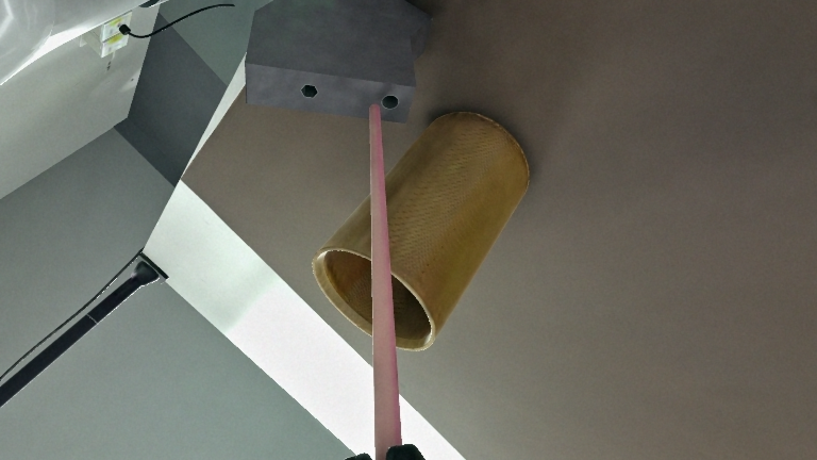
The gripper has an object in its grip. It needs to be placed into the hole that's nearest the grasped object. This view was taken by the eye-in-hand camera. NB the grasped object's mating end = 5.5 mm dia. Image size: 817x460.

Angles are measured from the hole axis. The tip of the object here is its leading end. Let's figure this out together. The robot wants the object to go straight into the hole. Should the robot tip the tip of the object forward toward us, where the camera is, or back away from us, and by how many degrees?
Forward toward us, 10.6 degrees.
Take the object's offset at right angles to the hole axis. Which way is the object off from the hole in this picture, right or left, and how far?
Left, 8.1 mm
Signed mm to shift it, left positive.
-8.1 mm
